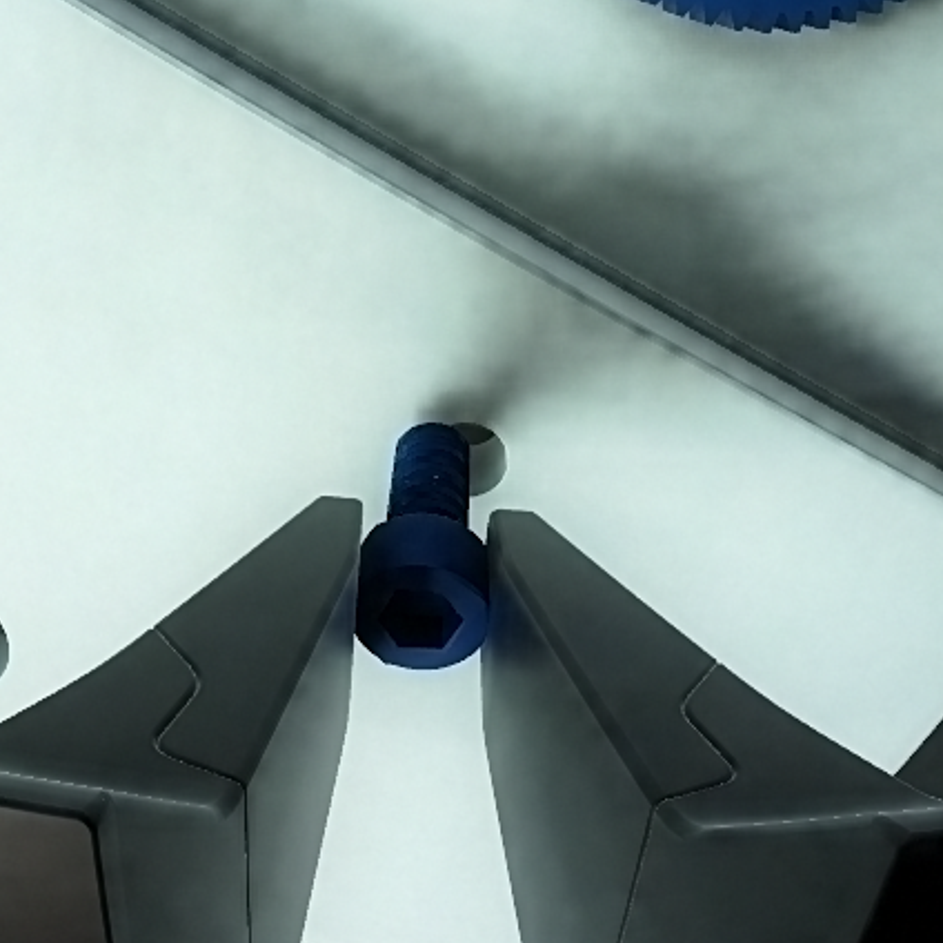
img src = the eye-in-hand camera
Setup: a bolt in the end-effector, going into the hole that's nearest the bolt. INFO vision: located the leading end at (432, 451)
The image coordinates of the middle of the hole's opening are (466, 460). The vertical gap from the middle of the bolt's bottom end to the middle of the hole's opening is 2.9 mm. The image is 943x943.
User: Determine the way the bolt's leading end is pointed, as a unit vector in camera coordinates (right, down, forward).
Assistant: [-0.03, -0.32, 0.95]

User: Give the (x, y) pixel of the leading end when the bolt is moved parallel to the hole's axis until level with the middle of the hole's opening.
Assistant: (433, 440)

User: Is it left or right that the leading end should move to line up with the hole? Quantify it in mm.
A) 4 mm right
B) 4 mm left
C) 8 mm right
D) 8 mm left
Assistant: A

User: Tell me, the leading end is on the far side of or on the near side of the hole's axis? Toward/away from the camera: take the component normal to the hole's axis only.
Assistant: near side

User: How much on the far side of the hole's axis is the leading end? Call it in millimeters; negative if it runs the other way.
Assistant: -2

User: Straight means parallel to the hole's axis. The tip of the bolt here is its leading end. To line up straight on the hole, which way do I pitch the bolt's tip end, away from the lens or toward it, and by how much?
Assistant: Away from the lens, 8°

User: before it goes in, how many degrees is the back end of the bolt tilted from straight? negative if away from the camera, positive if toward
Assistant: -8°
